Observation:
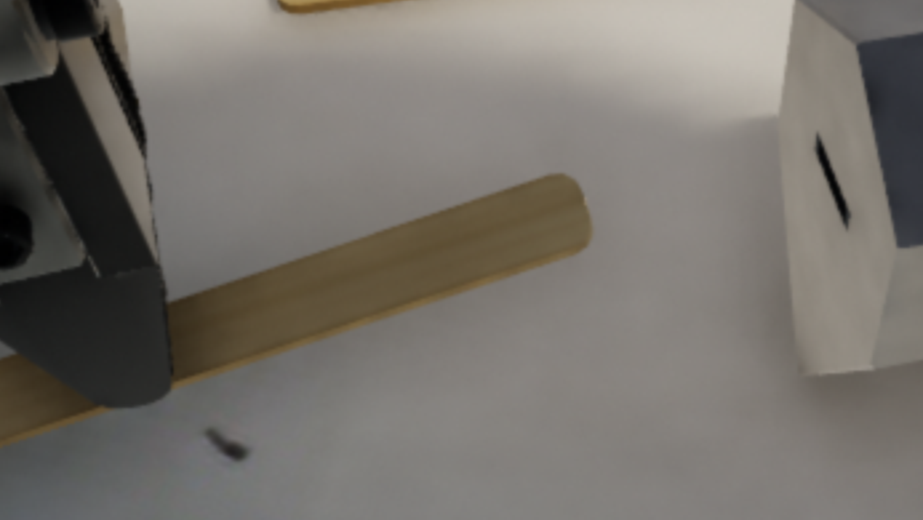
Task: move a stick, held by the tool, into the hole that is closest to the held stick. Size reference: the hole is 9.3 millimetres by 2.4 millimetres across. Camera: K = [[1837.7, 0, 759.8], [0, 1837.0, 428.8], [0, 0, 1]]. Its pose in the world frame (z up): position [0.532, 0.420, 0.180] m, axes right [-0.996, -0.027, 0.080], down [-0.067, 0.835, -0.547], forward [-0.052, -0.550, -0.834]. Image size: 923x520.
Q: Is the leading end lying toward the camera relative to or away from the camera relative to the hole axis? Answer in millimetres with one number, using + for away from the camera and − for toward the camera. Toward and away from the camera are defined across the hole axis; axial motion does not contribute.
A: 4
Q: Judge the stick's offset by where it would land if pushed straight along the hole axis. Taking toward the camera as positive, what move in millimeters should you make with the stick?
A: 4 mm
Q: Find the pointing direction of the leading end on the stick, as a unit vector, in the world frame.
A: [-0.92, -0.29, 0.25]
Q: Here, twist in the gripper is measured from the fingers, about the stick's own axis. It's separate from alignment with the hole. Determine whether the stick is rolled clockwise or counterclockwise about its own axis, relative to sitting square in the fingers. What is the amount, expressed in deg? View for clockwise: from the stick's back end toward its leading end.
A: 15° clockwise
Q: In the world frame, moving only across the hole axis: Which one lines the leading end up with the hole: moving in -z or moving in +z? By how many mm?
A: 2 mm +z
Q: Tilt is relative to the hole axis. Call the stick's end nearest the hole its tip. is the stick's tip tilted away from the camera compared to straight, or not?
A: no
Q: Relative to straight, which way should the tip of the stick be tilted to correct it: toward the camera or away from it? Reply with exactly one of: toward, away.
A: away
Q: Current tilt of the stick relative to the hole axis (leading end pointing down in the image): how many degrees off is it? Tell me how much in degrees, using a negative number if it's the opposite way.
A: -9
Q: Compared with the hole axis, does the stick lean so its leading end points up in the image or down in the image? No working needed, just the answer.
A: Up
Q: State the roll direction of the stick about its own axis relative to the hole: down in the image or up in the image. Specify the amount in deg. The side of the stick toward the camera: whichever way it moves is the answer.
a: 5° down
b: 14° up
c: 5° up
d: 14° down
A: d
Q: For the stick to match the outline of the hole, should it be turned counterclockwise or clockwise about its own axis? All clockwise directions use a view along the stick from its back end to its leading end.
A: Counterclockwise
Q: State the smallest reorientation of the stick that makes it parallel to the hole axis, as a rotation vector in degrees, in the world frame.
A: [4, -14, 0]
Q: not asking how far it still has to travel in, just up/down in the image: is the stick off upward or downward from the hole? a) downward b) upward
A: b
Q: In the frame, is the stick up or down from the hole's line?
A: It's up from the line in the frame.
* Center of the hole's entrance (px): x=832, y=181
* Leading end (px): x=587, y=206
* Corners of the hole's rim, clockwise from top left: x=820, y=140, x=847, y=207, x=844, y=222, x=817, y=155
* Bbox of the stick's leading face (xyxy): [574, 169, 599, 243]
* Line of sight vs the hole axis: 74°
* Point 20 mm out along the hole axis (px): x=644, y=212
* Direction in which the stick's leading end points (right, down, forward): [0.95, -0.32, 0.01]
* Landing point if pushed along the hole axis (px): x=820, y=167
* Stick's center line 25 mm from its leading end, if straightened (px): x=341, y=247
